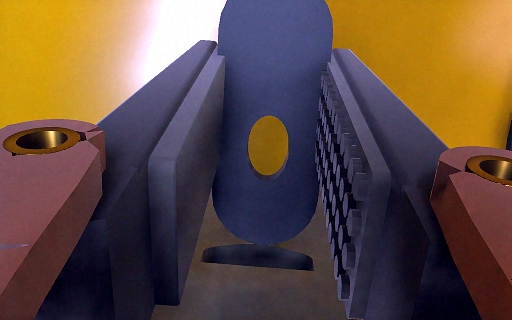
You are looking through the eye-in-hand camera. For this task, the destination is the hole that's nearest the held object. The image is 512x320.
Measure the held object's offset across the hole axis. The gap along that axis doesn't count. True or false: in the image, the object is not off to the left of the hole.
True
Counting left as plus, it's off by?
-0.7 mm
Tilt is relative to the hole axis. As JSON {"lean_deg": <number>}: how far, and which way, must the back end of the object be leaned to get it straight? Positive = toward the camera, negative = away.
{"lean_deg": 8}
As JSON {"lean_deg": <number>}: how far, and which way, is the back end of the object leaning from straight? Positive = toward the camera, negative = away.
{"lean_deg": -8}
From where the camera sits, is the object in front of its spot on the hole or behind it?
in front
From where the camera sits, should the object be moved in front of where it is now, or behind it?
behind
